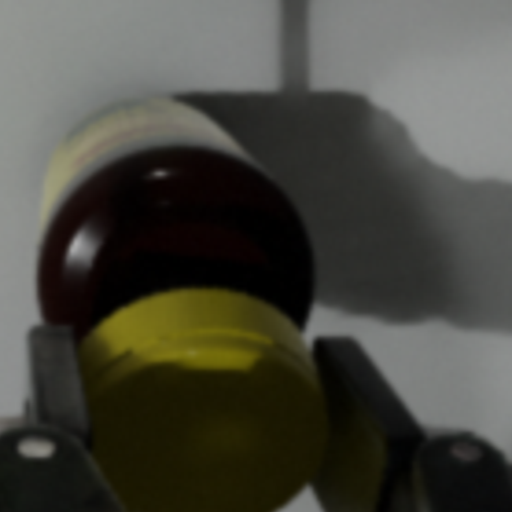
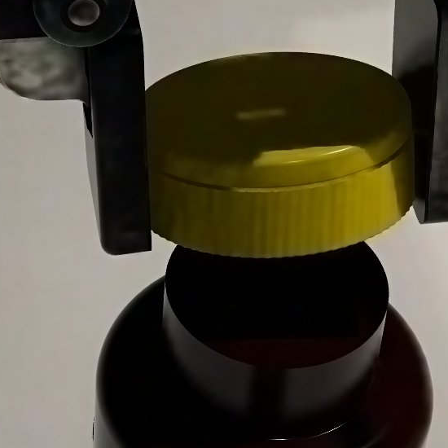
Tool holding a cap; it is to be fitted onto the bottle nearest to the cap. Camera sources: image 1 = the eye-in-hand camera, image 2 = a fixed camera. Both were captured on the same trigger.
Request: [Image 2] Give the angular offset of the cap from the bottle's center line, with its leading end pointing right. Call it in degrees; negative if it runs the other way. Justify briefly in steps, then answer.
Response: Leading end at x=274, y=195
10 mm back along its center line: x=271, y=130
If it were straight, that would be at x=280, y=143
The difference has a component of 10.4 px left
At about 7.17 px/mm, that's 10.4 / 7.17 = 1.5 mm
Its rear end leans asin(1.5 / 10) = 9° that way, so its leading end points right
Answer: +9
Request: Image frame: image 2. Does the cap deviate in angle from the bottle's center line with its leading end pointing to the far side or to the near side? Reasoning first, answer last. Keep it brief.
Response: If it were straight, the cap would be seen about 46° from end-on
It's seen about 65° from end-on
Its rear end leans 65 - 46 = 19° to the far side, so its leading end points to the near side
Answer: near side
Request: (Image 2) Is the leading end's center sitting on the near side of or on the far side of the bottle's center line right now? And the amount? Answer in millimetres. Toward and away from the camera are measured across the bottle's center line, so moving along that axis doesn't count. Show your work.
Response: Image 2: leading end at x=274, y=195, bottle at x=277, y=284
Image 1: leading end at x=188, y=390, bottle at x=190, y=319
Let g be the gap along the axis, d the offset away from image 2's camera, and s the offset to the right in image 2
s ≈ -1.9 mm
In image 2 it looks 12.6 mm out along the axis: 0.69 g + 0.72 d = 12.6
In image 1 it looks -4.0 mm across the axis (right is positive): -0.62 d - 0.78 s = -4.0
Solving: g = 9.0 mm, d = 8.8 mm
Answer: far side, 8.8 mm
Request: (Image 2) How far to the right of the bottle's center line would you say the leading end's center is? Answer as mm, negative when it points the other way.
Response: -1.9
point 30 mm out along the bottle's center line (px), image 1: x=213, y=384
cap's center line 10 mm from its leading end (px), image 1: x=197, y=433
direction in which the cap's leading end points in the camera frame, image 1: [-0.01, -0.60, 0.80]
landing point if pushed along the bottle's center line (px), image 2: x=268, y=239
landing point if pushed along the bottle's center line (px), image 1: x=183, y=371
